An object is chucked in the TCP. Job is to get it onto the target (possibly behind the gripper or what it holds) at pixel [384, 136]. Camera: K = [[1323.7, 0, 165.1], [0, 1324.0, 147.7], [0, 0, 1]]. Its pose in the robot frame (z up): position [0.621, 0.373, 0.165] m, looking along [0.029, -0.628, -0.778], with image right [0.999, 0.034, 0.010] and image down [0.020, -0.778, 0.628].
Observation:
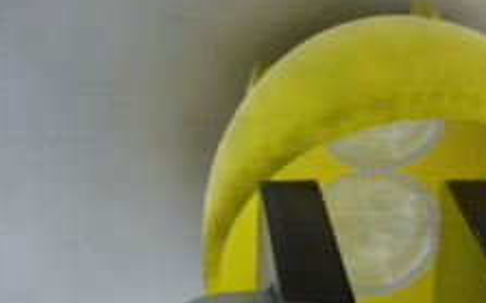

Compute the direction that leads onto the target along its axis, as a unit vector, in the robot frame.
[0.00, 0.00, -1.00]
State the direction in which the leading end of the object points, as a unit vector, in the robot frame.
[-0.02, -0.03, -1.00]
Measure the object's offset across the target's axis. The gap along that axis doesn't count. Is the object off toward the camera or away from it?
toward
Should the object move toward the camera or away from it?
away
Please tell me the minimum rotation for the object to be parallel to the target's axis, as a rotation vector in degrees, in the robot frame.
[2, -1, 0]
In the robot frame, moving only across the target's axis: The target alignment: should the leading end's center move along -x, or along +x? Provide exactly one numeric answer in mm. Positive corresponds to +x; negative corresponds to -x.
7
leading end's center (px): (365, 221)
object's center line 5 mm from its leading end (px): (371, 246)
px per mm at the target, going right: 6.8
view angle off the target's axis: 40 deg
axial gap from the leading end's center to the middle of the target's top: 25 mm
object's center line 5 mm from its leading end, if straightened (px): (370, 247)
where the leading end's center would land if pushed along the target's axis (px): (343, 104)
